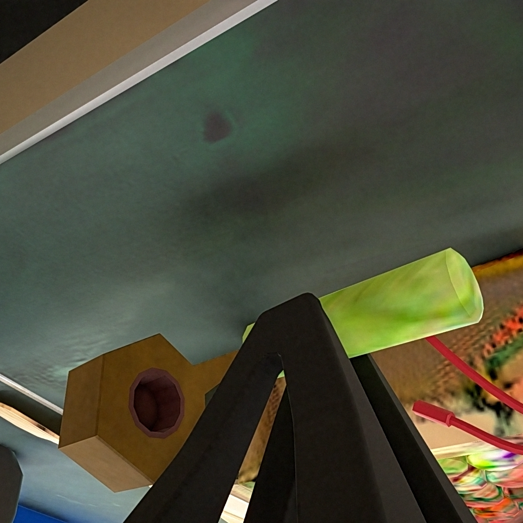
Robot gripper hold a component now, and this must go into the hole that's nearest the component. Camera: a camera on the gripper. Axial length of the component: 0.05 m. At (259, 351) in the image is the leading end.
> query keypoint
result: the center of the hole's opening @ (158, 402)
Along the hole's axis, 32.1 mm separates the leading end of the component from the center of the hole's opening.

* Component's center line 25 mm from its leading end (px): (348, 322)
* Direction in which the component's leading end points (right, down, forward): [-0.74, 0.36, 0.57]
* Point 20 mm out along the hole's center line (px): (210, 383)
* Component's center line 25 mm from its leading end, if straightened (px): (348, 317)
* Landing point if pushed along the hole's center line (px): (172, 384)
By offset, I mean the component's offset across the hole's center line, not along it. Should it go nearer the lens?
Yes
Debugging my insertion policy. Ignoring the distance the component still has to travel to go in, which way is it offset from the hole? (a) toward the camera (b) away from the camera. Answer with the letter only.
b
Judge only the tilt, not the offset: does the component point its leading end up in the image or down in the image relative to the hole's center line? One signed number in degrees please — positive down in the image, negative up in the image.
-2
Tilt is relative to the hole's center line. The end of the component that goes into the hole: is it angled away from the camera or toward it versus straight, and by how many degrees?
Away from the camera, 2°
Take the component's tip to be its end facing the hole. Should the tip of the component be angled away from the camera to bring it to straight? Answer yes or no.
no
